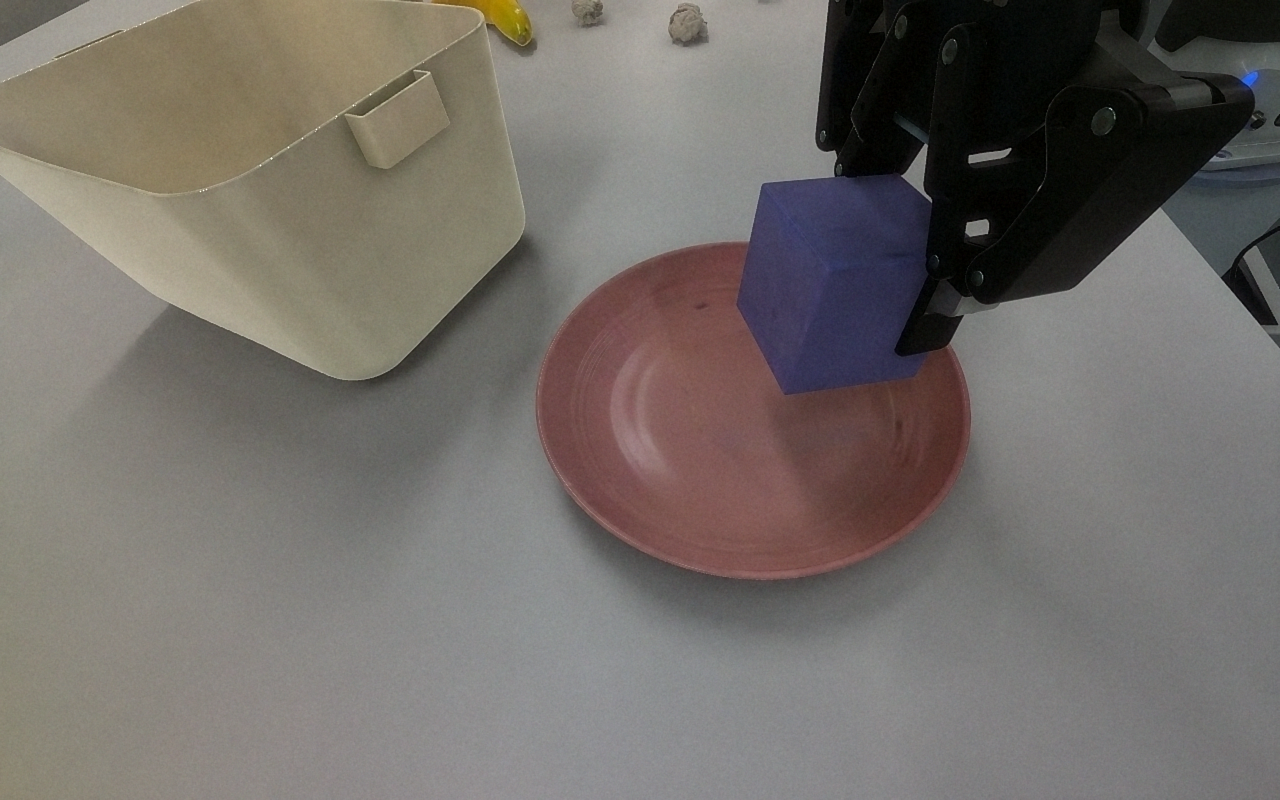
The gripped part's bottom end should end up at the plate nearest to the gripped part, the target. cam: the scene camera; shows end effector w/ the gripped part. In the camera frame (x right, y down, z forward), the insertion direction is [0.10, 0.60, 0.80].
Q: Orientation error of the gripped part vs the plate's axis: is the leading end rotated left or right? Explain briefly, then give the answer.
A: Leading end at (819, 339)
50 mm back along its center line: (855, 238)
If it were straight, that would be at (842, 246)
The difference has a component of 13.0 px right
At about 2.84 px/mm, that's 13.0 / 2.84 = 4.6 mm
Its back end leans asin(4.6 / 50) = 5° that way, so its leading end points left
So: Left
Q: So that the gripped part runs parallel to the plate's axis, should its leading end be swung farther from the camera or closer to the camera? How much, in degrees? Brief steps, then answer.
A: If it were straight, the gripped part would be seen about 44° from end-on
It's seen about 52° from end-on
Its back end leans 52 - 44 = 8° farther from the camera, so its leading end points closer to the camera
So: Farther, 8 degrees
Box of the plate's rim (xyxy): [540, 243, 963, 569]
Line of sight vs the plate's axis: 40 degrees
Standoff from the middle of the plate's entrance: 19.5 mm
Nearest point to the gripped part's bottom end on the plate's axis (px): (742, 342)
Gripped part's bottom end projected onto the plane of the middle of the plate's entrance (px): (812, 367)
